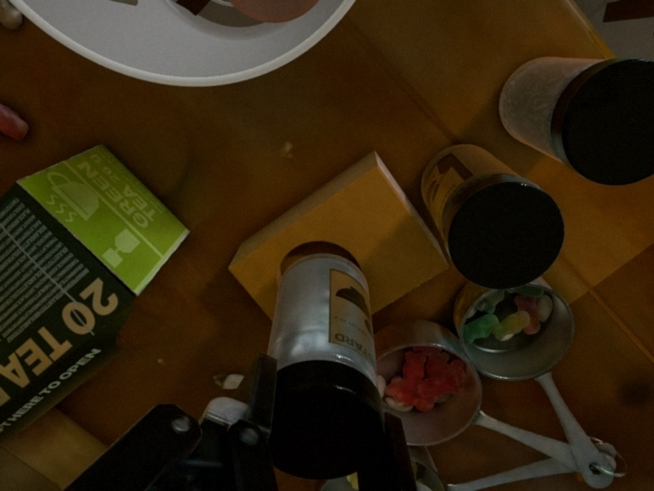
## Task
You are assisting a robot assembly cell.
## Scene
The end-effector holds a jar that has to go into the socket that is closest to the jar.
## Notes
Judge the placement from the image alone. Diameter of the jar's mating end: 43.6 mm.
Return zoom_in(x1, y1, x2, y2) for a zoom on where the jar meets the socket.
zoom_in(130, 100, 480, 450)
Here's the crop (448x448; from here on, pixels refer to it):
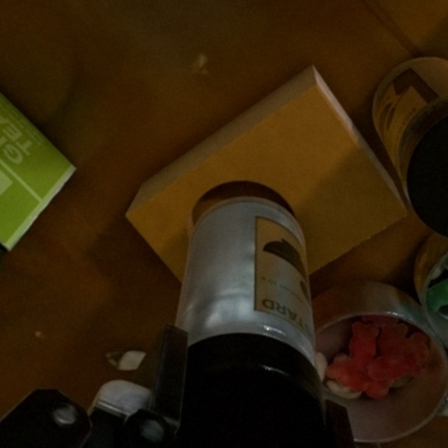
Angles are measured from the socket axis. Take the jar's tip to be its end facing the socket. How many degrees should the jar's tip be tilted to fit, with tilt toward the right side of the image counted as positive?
2.2°
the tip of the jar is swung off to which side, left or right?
left
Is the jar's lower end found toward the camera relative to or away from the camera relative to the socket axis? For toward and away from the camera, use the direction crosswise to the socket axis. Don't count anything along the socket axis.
toward
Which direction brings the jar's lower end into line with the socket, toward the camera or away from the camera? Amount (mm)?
2.5 mm away
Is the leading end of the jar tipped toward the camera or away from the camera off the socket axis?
toward
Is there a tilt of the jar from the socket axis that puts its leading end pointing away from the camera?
no
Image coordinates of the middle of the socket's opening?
[242, 232]
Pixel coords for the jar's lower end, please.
[247, 244]
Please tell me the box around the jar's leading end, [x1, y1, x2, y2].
[190, 195, 303, 290]
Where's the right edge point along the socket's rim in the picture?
[297, 238]
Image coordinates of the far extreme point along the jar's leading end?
[241, 290]
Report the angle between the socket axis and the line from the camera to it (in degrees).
24.9
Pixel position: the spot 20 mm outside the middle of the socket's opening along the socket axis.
[239, 254]
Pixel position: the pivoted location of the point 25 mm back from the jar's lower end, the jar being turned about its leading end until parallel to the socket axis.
[243, 275]
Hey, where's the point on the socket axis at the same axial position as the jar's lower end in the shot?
[240, 249]
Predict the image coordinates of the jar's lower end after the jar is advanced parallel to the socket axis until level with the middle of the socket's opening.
[249, 227]
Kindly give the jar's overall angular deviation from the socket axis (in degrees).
7.0
